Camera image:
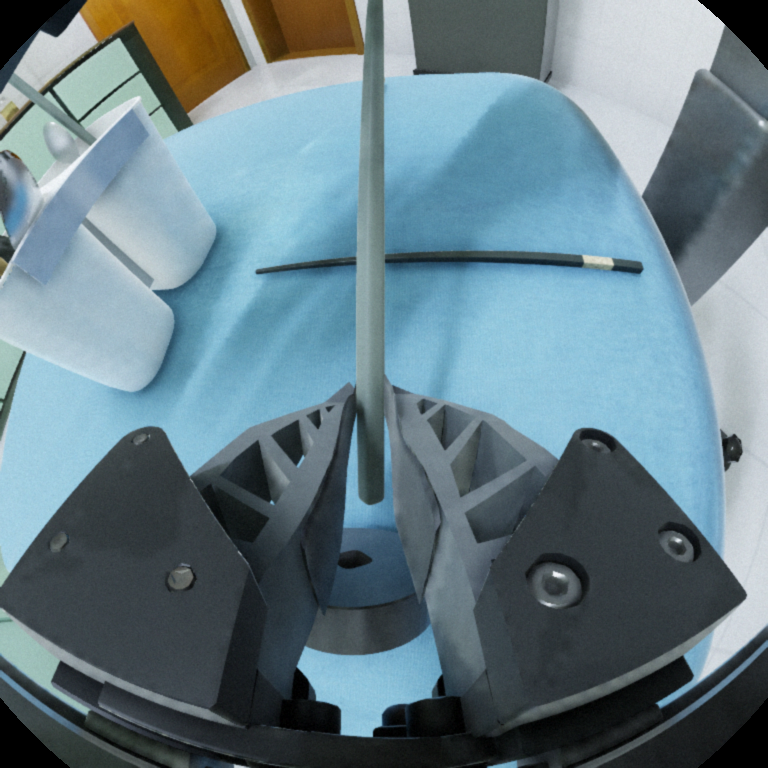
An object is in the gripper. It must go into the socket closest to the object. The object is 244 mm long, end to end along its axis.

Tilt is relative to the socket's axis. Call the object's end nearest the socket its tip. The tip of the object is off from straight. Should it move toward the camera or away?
toward

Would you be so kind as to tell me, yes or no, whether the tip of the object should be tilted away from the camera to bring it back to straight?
No

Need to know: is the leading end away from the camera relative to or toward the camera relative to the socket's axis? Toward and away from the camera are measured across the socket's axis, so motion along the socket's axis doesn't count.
toward

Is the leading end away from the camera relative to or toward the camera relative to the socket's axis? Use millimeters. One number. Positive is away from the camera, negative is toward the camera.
-3.3
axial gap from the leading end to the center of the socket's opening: 22.4 mm
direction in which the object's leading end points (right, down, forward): [0.00, 0.98, 0.19]
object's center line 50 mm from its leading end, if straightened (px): (372, 337)
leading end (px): (371, 500)

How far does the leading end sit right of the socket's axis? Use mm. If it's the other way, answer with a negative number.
+6.6

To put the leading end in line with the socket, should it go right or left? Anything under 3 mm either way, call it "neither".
left
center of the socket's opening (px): (351, 559)

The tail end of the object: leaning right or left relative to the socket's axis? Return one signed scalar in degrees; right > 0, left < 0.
-1
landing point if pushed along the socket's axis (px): (371, 563)
